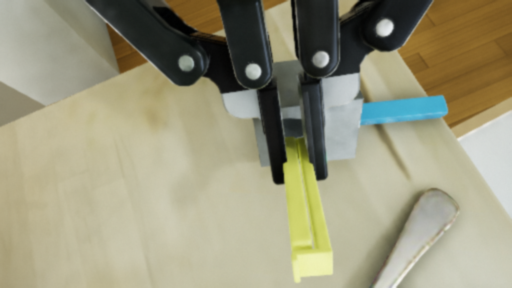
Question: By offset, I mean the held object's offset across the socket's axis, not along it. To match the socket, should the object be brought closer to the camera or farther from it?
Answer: Farther
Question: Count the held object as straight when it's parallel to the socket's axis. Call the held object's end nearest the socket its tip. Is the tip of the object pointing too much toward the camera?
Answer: No
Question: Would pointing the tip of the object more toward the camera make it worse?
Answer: No
